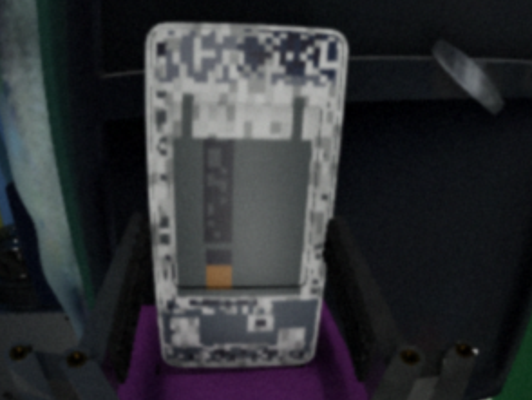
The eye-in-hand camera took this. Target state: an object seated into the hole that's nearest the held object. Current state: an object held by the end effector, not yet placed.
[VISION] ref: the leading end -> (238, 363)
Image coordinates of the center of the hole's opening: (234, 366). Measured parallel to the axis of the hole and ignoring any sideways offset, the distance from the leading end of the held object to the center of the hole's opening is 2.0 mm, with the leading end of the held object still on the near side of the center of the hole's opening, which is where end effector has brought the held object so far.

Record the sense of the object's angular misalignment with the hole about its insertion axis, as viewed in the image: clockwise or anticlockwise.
clockwise
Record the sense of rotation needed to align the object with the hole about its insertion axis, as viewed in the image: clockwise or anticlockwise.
anticlockwise
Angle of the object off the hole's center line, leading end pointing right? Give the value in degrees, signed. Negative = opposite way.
-1
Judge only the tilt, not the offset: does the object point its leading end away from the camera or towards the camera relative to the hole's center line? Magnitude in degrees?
1° away
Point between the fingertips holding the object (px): (238, 225)
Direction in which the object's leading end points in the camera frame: [-0.05, 0.94, 0.34]
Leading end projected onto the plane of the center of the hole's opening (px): (238, 365)
